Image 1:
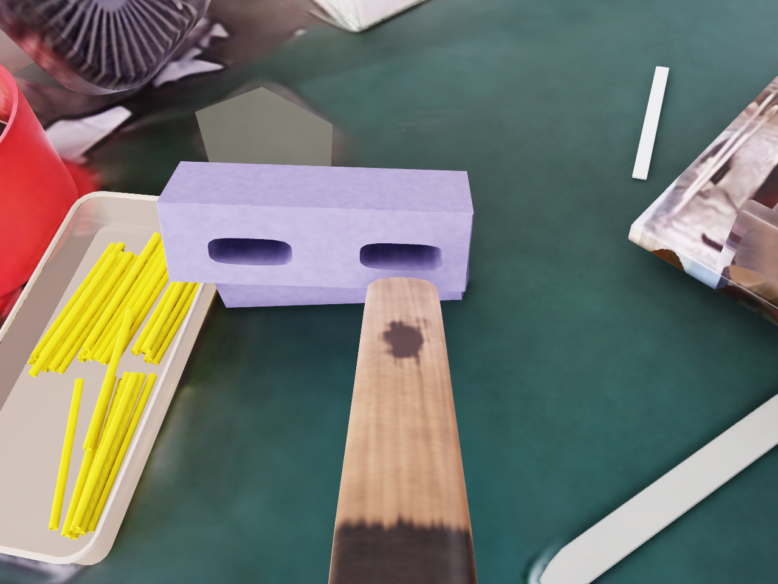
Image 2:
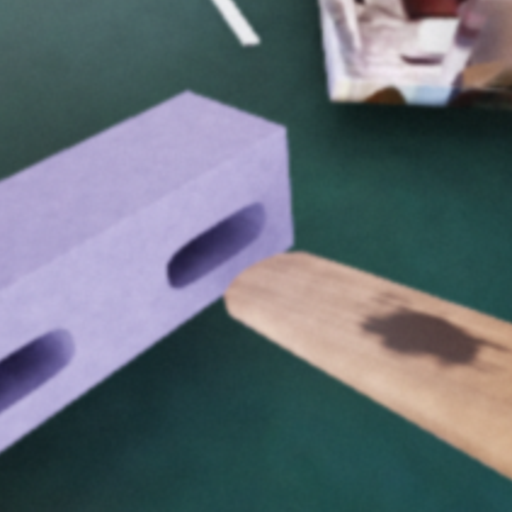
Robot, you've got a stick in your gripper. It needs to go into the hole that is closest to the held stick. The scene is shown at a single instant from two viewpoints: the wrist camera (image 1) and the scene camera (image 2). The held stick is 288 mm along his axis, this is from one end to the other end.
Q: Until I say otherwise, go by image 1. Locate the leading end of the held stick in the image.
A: (402, 279)

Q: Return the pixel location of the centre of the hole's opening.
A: (401, 257)

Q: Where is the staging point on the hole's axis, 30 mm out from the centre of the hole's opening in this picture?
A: (401, 311)

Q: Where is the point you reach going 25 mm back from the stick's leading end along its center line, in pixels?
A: (402, 319)

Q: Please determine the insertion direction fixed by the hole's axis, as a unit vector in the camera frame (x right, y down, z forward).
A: [0.02, -0.56, 0.83]

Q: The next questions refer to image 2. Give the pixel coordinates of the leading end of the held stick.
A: (247, 272)

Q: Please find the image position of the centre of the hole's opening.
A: (219, 244)

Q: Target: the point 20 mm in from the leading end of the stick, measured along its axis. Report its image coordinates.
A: (322, 307)

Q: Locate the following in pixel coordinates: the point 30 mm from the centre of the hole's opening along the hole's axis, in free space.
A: (334, 306)

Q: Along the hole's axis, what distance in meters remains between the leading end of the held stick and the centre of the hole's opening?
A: 0.007 m

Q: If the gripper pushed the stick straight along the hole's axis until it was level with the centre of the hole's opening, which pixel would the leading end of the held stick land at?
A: (223, 259)

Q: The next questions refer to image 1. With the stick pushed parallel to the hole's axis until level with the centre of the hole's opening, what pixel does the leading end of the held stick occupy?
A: (402, 268)

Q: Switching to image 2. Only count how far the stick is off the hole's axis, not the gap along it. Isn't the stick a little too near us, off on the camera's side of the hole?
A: No

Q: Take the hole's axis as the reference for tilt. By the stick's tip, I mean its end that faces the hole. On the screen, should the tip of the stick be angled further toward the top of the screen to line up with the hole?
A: Yes

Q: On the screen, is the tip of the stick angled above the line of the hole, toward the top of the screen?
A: No

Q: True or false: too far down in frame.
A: True

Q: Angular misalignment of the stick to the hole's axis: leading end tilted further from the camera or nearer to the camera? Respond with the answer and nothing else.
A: Further

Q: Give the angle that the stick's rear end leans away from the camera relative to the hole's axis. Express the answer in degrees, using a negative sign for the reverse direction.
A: -4
